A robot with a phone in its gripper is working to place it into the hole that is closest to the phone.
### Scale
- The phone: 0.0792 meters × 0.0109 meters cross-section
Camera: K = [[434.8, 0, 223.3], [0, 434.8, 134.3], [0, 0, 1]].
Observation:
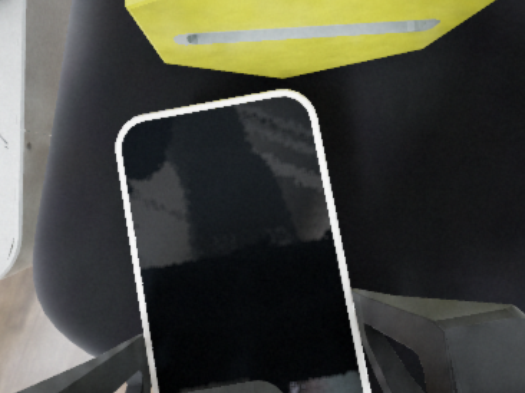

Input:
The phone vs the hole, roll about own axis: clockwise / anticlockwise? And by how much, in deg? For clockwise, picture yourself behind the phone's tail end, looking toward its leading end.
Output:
1° anticlockwise
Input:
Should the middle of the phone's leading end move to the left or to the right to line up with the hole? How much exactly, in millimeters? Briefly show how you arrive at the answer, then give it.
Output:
Leading end at (210, 102), hole at (304, 32)
Gap along the axis ≈ 18.3 mm
Pushed straight in, it lands at (208, 57)
Its miss has a component of 96.5 px to the left
Scale that way ≈ 2.72 px/mm
Offset = 96.5 / 2.72 = 35.5 mm
Answer: 35.5 mm right
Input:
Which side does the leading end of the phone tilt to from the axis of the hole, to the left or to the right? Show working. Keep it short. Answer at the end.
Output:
Leading end at (210, 102)
50 mm back along its center line: (232, 229)
If it were straight, that would be at (216, 231)
The difference has a component of 16.2 px to the right
At about 2.59 px/mm, that's 16.2 / 2.59 = 6.3 mm
Its tail end leans asin(6.3 / 50) = 7° that way, so its leading end points to the left
Answer: Left
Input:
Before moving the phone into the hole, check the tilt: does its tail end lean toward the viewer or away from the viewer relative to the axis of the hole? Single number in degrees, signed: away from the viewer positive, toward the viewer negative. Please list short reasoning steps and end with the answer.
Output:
If it were straight, the phone would be seen about 81° from end-on
It's seen about 81° from end-on
Its tail end leans 81 - 81 = 0°
Answer: 0
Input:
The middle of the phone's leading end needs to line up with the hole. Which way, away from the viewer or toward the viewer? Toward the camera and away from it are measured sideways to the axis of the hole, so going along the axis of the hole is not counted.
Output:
Toward
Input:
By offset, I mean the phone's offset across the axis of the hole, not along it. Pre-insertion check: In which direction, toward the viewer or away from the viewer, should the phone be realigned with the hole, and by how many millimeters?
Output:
Toward the viewer, 23.0 mm
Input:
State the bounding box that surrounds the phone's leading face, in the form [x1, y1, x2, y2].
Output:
[128, 87, 290, 117]
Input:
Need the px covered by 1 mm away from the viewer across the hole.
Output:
1.0
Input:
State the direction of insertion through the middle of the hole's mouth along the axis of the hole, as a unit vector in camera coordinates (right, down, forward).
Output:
[-0.05, -1.00, 0.08]
